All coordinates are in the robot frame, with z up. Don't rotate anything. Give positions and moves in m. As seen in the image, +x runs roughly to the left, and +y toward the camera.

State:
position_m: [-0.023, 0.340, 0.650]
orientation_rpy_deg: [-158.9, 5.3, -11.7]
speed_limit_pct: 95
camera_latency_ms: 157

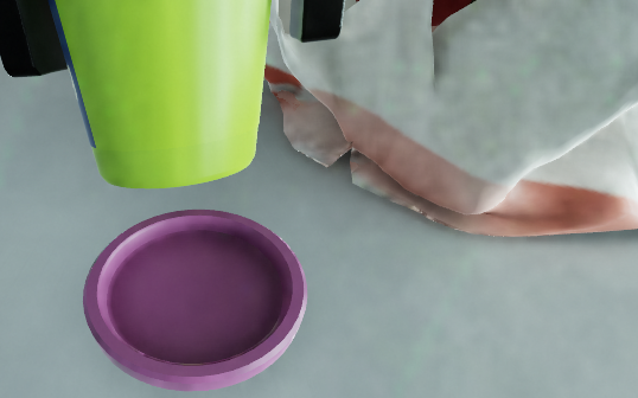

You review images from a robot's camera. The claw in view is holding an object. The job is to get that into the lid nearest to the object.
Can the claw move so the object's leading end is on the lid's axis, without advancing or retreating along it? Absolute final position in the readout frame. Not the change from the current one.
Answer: [-0.023, 0.367, 0.650]
